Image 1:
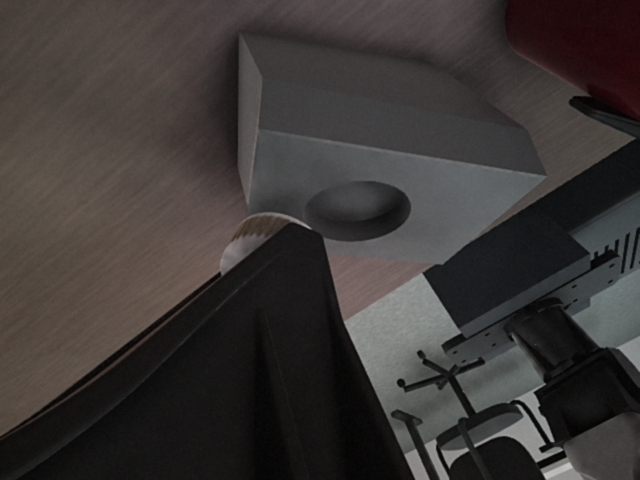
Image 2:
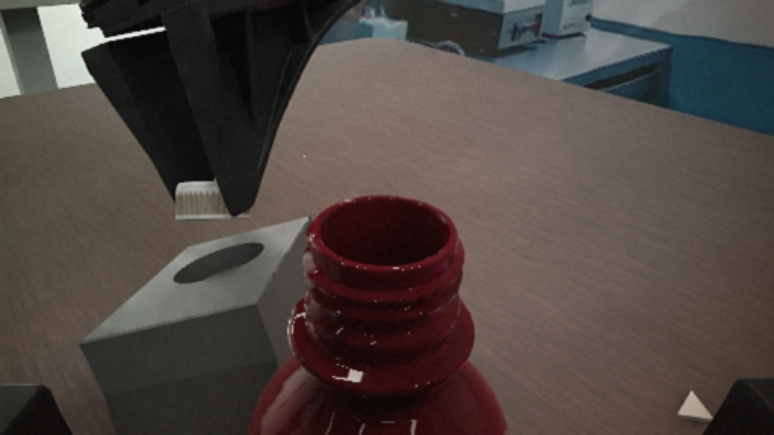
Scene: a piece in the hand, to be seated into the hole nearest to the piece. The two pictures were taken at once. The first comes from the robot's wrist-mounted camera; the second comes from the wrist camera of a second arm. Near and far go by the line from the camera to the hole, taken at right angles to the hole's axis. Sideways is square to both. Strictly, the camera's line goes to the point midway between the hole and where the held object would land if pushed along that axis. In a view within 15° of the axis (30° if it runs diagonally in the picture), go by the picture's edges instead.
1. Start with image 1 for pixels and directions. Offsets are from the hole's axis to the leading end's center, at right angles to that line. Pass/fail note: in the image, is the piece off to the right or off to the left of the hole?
Off to the left
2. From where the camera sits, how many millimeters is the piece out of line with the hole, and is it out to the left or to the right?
25.1 mm, to the left
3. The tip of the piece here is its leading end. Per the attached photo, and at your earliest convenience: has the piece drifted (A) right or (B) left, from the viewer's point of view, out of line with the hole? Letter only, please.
B
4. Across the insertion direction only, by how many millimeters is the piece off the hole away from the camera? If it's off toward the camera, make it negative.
+1.0 mm
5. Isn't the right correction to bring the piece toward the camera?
Yes
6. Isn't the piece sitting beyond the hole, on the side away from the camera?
Yes
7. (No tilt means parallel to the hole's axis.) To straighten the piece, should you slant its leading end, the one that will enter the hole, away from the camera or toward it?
toward
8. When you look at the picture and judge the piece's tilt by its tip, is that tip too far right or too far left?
The tip is too far right.
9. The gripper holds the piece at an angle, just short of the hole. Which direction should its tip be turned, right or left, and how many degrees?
Left, 14 degrees
